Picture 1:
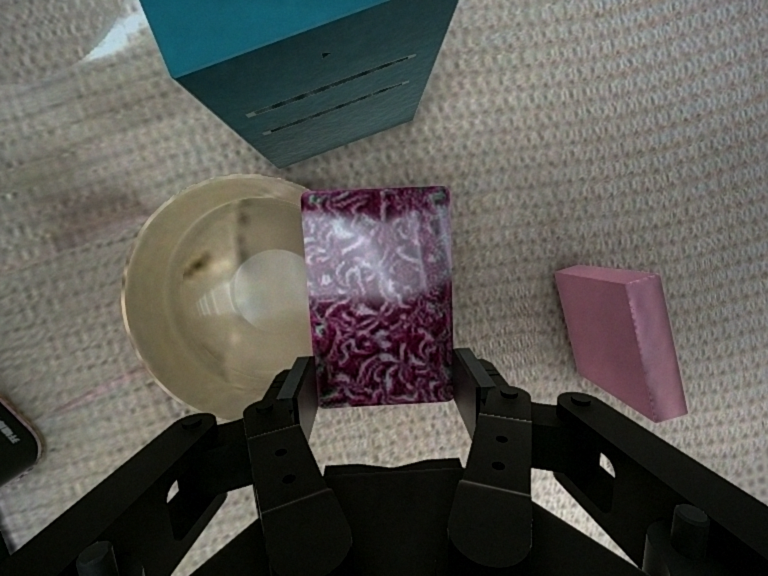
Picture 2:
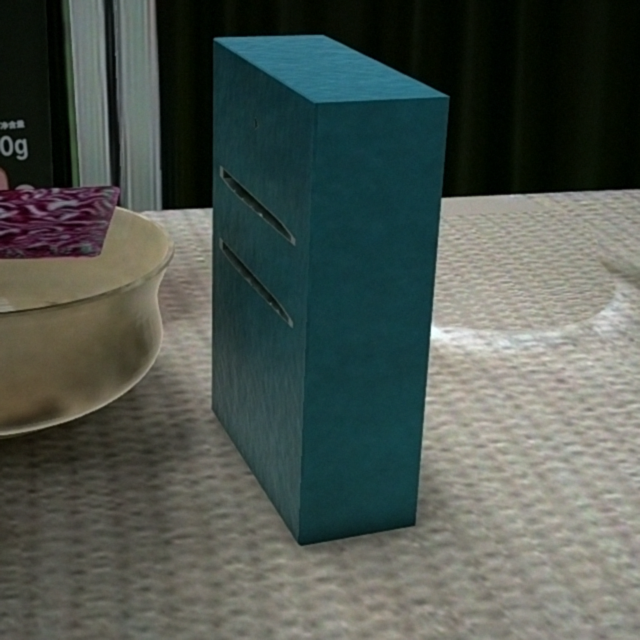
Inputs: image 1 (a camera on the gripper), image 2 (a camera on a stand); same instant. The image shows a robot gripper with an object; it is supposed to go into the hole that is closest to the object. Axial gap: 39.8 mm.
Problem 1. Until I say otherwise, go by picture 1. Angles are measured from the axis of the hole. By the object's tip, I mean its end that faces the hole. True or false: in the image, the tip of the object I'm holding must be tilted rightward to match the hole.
False

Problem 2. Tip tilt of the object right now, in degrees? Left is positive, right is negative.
-17°
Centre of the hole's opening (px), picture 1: (331, 85)
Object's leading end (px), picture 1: (375, 188)
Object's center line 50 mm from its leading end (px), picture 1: (381, 317)
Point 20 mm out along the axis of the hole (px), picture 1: (351, 139)
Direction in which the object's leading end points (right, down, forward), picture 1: [-0.05, -0.99, -0.14]
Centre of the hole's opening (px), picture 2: (254, 204)
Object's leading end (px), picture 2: (111, 219)
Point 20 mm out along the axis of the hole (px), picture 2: (183, 210)
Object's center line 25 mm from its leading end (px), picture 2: (13, 219)
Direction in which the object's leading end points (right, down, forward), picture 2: [1.00, -0.01, 0.06]
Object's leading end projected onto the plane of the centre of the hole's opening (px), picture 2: (257, 208)
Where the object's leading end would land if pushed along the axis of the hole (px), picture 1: (337, 83)

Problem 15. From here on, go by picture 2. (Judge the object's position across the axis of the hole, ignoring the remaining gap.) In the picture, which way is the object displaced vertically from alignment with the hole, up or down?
Down

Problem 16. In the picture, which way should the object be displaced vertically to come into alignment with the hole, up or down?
Up
